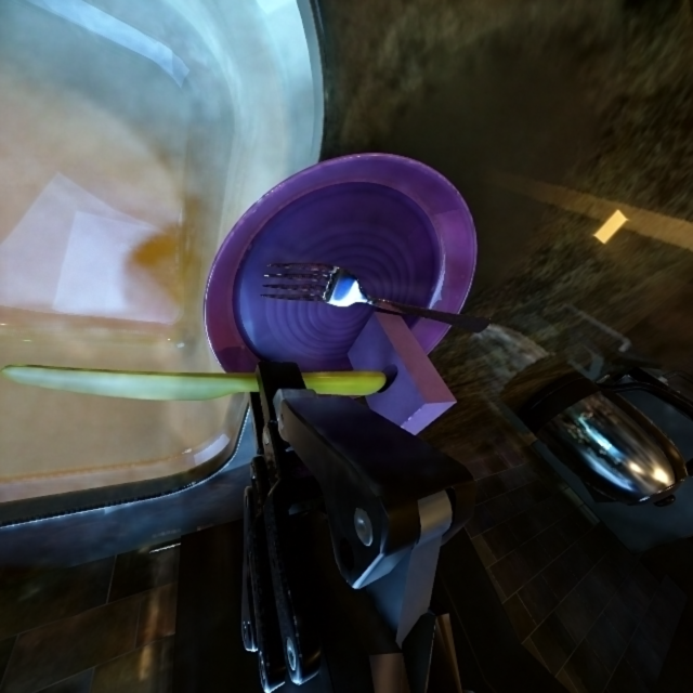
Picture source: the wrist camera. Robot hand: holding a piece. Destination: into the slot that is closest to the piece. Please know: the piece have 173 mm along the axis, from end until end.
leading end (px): (383, 383)
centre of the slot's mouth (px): (385, 378)
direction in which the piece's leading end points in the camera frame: [0.86, 0.08, 0.50]
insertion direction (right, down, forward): [0.85, 0.07, 0.52]
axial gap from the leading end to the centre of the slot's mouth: 1.4 mm
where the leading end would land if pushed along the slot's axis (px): (384, 383)
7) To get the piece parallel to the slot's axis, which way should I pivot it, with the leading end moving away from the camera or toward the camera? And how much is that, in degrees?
away, 0.9°
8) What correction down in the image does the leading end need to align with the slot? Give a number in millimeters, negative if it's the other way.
-3.4
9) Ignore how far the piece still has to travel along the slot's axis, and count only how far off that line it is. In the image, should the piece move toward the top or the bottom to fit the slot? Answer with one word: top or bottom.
top
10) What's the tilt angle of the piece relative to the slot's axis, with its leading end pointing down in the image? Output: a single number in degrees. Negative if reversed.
1.1
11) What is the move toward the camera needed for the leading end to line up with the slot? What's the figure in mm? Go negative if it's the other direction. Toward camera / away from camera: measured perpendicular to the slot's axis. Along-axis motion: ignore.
1.6
